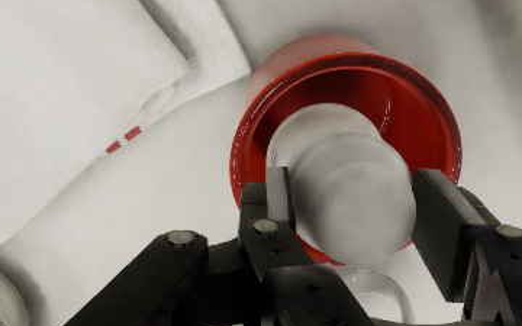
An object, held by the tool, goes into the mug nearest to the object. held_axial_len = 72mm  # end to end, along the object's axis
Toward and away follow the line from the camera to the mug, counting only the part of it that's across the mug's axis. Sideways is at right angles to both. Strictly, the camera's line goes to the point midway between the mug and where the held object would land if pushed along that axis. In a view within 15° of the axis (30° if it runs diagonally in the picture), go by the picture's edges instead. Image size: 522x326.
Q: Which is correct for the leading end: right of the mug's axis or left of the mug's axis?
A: Left

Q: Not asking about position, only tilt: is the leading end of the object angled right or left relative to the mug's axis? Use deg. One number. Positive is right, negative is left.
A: -4

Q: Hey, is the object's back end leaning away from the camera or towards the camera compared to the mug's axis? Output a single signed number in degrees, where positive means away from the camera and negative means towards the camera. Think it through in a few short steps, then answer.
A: If it were straight, the object would be seen about 25° from end-on
It's seen about 14° from end-on
Its back end leans 25 - 14 = 11° towards the camera, so its leading end points away from the camera
=> -11

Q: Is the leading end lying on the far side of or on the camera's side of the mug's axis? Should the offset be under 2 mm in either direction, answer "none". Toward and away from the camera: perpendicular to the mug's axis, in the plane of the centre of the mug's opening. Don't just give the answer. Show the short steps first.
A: Leading end at (325, 161), mug at (343, 168)
Gap along the axis ≈ 4.5 mm
Pushed straight in, it lands at (323, 157)
Its miss has a component of 18.0 px towards the camera
Scale that way ≈ 2.31 px/mm
Offset = 18.0 / 2.31 = 7.8 mm
=> Camera's side

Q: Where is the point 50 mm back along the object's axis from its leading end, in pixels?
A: (349, 196)

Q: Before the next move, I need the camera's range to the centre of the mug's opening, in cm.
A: 22.7 cm

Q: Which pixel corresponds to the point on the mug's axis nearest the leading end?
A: (346, 173)

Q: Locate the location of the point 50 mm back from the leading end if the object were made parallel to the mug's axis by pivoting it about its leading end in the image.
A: (349, 226)
